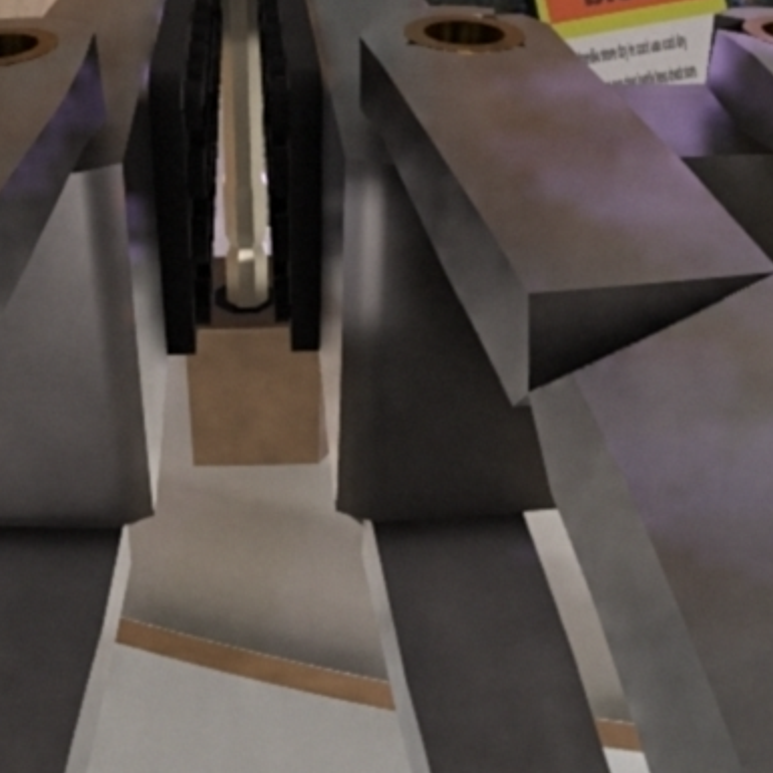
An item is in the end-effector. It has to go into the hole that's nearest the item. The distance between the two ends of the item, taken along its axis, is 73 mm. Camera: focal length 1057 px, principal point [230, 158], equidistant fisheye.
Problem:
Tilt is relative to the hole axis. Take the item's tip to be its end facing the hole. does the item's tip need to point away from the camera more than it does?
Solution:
no

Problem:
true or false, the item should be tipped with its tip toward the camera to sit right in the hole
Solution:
true

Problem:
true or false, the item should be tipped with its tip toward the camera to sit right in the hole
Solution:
true

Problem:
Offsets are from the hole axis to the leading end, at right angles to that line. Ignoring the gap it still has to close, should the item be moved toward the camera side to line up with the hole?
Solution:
No

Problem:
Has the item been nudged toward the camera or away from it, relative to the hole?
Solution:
Toward it
